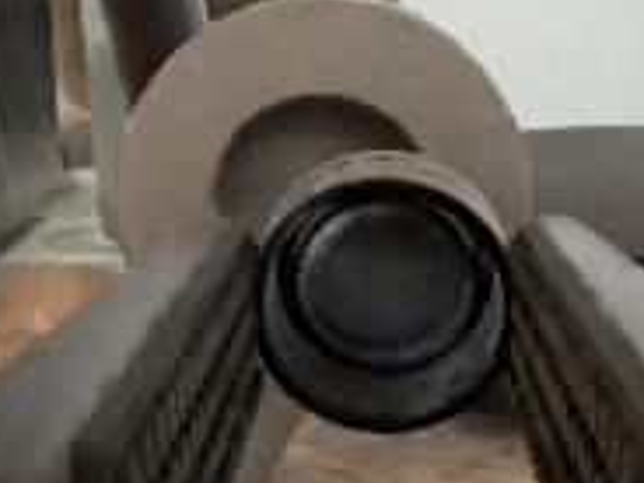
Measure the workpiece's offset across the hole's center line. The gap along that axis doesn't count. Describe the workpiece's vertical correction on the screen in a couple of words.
Move it up
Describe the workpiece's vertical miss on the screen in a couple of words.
Too far down
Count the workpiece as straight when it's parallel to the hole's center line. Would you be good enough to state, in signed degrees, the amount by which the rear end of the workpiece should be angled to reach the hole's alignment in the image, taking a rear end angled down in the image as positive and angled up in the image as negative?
-4°
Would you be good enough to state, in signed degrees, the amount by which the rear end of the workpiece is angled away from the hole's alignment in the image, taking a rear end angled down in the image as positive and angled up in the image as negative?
+4°
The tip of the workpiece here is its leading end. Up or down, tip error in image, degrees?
Up 4°
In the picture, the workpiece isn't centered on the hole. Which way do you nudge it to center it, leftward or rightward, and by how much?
Leftward, 8 mm
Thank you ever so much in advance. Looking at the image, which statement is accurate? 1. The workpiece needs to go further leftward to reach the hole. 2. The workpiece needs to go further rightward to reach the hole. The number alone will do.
1
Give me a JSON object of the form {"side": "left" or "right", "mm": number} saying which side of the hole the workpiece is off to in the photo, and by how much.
{"side": "right", "mm": 8}
